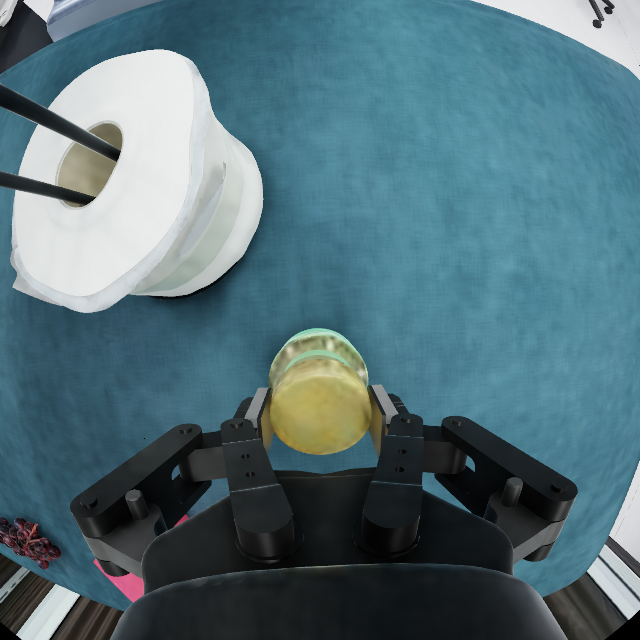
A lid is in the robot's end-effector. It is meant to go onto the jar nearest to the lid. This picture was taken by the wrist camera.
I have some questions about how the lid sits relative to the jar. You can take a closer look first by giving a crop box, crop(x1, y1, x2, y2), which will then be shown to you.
crop(250, 340, 390, 480)
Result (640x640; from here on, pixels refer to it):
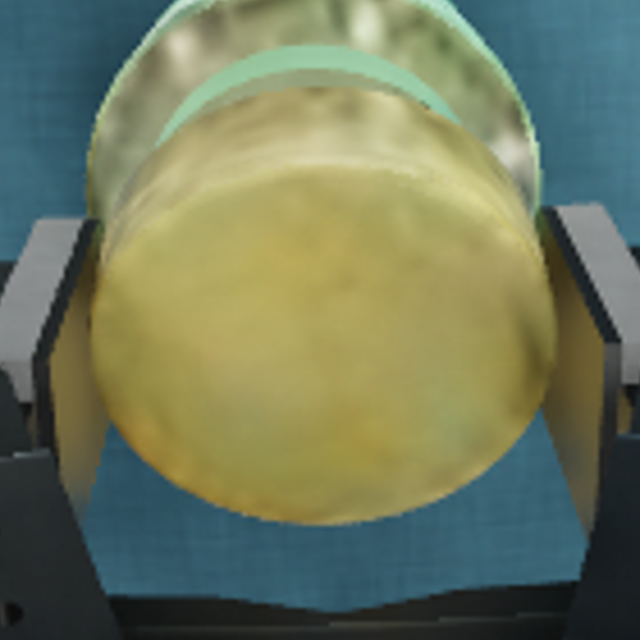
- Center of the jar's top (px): (314, 245)
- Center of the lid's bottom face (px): (320, 277)
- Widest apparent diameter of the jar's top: 366 px
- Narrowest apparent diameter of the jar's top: 340 px
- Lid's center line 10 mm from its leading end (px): (322, 333)
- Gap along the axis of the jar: 12 mm
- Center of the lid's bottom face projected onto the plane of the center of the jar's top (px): (319, 240)
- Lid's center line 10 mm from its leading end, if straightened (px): (321, 312)
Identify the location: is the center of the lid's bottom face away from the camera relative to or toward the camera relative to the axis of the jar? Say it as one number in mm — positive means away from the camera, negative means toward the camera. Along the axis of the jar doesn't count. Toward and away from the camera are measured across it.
-1
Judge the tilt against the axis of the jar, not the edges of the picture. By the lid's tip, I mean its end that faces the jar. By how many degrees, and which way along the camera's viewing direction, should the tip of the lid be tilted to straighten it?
15° away from the camera
